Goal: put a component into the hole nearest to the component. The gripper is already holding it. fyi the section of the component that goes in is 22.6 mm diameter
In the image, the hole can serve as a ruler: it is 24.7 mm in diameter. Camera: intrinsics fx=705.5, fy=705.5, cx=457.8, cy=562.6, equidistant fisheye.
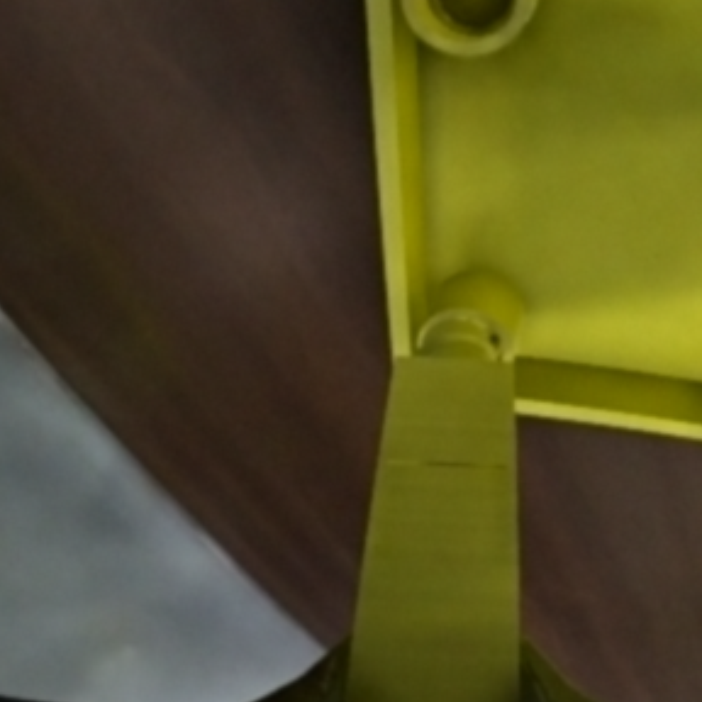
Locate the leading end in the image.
(456, 346)
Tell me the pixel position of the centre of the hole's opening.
(465, 349)
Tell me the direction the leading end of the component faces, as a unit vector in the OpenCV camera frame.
[0.04, -0.81, 0.58]
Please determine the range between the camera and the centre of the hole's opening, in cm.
23.3 cm
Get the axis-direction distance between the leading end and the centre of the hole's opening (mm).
20 mm
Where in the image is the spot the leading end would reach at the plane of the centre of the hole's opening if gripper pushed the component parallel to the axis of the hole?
(467, 310)
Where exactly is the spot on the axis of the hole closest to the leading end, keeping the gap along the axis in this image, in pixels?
(454, 386)
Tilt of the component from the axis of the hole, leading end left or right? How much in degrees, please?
Left, 8°
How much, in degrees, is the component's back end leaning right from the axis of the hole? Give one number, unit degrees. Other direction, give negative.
8
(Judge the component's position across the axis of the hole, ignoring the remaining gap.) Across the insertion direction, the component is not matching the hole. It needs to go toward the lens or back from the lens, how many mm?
Back from the lens, 15 mm.
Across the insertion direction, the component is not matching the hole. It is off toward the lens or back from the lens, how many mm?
Toward the lens, 15 mm.
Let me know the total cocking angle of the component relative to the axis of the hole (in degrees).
8°
